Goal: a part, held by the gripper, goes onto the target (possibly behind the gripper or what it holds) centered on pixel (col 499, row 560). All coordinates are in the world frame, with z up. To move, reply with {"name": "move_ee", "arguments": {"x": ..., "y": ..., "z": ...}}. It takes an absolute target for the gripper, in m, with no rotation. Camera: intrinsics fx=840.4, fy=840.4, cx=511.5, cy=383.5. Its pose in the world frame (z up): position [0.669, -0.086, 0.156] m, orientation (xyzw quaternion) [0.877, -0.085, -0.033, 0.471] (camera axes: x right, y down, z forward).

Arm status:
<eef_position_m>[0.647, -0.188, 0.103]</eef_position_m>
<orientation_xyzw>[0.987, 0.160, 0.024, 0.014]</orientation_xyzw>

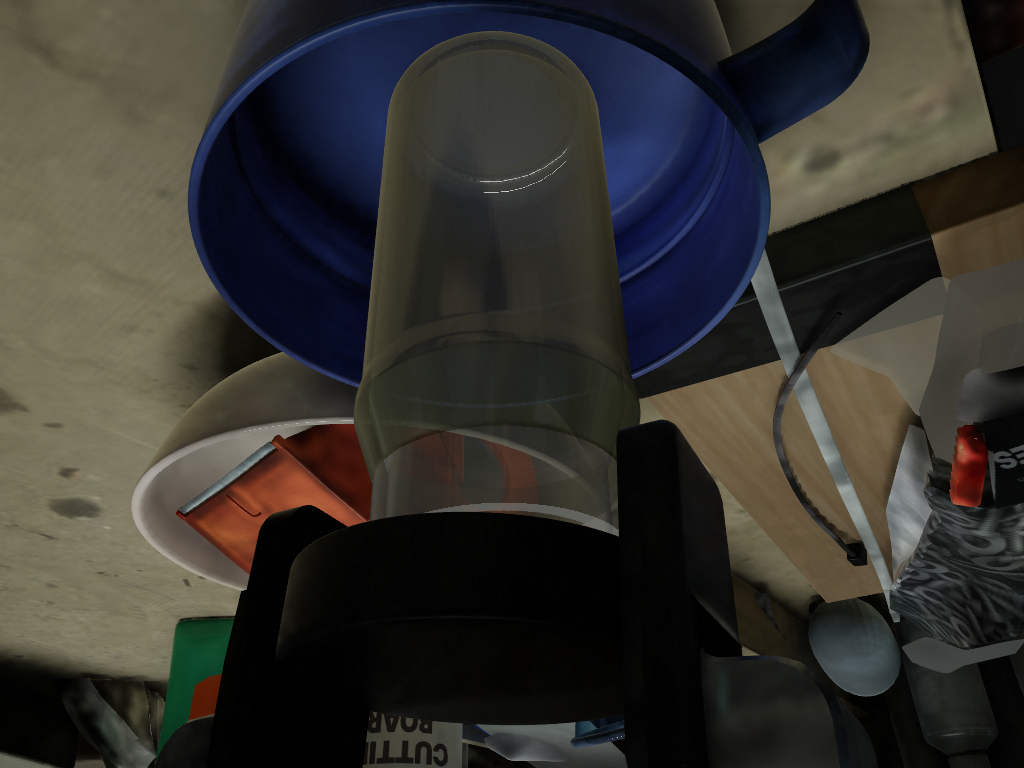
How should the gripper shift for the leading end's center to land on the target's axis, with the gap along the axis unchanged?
{"name": "move_ee", "arguments": {"x": 0.646, "y": -0.204, "z": 0.103}}
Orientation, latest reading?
[0.987, 0.160, 0.024, 0.014]
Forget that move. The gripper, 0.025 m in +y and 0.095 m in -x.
{"name": "move_ee", "arguments": {"x": 0.552, "y": -0.163, "z": 0.103}}
